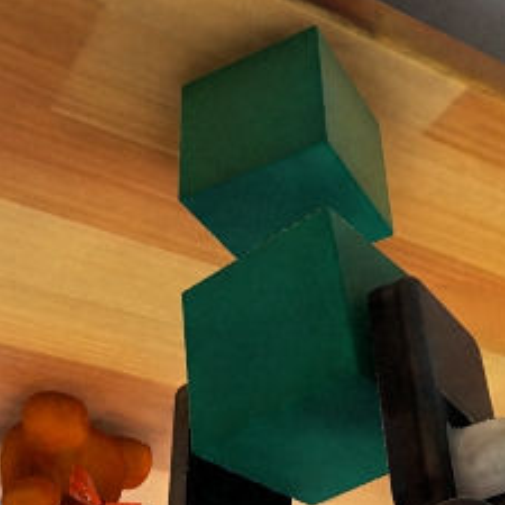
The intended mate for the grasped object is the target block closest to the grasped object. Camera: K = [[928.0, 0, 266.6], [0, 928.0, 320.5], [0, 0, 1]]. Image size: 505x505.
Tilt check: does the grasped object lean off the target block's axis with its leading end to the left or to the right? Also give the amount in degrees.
left, 5°
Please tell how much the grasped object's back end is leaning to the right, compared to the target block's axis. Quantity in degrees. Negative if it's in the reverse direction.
5
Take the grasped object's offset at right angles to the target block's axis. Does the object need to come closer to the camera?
No.
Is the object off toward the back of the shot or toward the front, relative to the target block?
Toward the front
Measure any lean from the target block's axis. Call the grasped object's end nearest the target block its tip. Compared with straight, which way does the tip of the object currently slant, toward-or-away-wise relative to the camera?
Away from the camera
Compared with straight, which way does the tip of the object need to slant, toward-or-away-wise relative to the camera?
Toward the camera
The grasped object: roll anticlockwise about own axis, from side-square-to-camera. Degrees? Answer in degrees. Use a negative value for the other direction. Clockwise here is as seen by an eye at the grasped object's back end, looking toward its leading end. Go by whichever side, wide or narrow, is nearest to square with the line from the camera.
31
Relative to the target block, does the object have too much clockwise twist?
No.
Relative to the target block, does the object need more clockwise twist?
Yes.
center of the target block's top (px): (289, 219)
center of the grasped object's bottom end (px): (305, 289)
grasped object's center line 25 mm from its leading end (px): (328, 424)
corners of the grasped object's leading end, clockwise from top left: (179, 291), (326, 202), (427, 287), (289, 359)
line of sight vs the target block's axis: 51°
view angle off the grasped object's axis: 53°
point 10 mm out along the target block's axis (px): (291, 264)
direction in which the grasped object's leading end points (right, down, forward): [-0.11, -0.81, 0.58]
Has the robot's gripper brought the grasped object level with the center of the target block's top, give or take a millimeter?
no
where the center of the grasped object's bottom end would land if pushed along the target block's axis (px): (299, 195)
